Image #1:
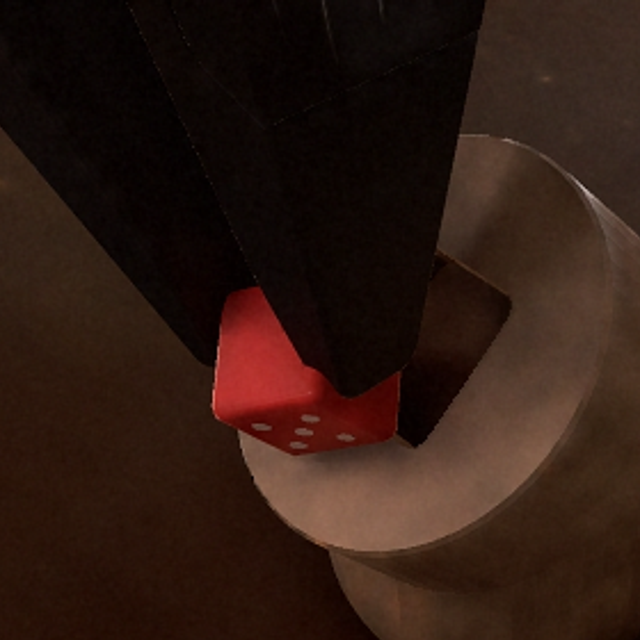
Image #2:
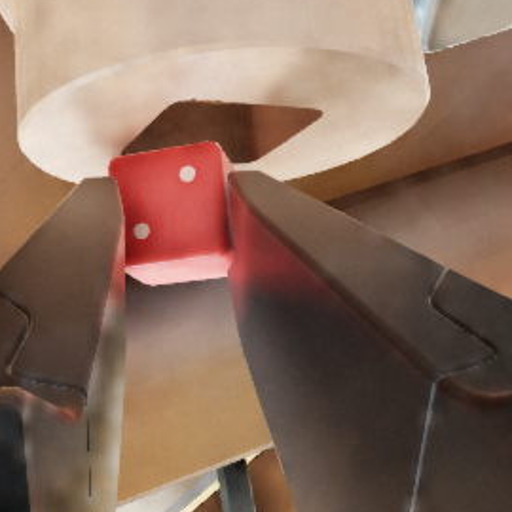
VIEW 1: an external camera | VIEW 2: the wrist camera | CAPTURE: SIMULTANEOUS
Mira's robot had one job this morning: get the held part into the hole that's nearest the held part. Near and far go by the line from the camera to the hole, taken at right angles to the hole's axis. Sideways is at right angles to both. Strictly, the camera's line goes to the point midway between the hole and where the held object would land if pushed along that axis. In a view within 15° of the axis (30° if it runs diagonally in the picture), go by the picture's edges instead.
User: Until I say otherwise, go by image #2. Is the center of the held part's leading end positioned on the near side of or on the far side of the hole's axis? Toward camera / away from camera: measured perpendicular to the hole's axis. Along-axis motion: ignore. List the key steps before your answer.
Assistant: Image #2: leading end at [173, 161], hole at [217, 135]
Image #1: leading end at [350, 389], hole at [409, 338]
Let g be the gap along the axis, d the offset away from image #2's camera, and s the offset to the right in image #2
s ≈ -5.5 mm
In image #2 it looks 2.7 mm out along the axis: 0.94 g + 0.34 d + 0.01 s = 2.7
In image #1 it looks 7.9 mm across the axis (down is positive): 0.91 d - 0.42 s = 7.9
Solving: g = 0.7 mm, d = 6.1 mm
=> far side
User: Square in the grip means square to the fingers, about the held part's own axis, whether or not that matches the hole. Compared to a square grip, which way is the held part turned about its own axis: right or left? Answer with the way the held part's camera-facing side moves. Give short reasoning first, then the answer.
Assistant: Across its leading end, its midline runs from [120, 170] to [229, 152]
Square in the fingers, that would run from [118, 165] to [229, 158]
So it's rolled about 19° left
=> left
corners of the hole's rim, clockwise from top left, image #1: [404, 225], [520, 300], [415, 456], [305, 373]
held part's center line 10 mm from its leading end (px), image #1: [292, 356]
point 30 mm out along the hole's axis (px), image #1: [225, 219]
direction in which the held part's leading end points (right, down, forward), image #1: [0.52, 0.28, 0.81]
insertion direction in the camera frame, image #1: [0.52, 0.29, 0.80]
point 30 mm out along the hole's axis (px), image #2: [246, 396]
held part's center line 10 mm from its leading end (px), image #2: [181, 239]
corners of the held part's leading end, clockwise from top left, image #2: [103, 154], [218, 135], [239, 168], [136, 185]
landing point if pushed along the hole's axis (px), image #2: [173, 156]
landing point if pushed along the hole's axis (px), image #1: [354, 391]
